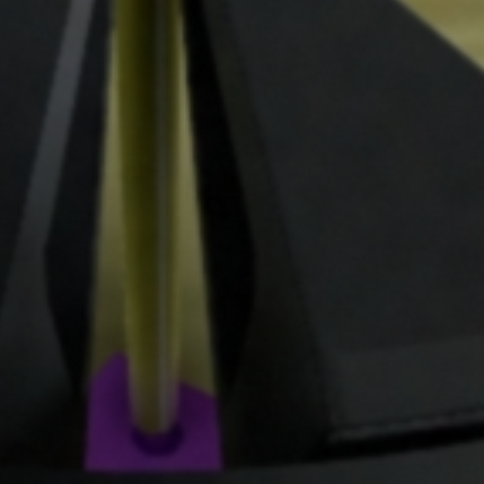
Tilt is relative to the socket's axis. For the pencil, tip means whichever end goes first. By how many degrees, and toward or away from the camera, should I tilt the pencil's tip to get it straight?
5 degrees, away from the camera.

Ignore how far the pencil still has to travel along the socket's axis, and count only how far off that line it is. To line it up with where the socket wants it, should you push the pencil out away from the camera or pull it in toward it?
Pull in

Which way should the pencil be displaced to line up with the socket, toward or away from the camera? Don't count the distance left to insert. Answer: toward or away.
toward
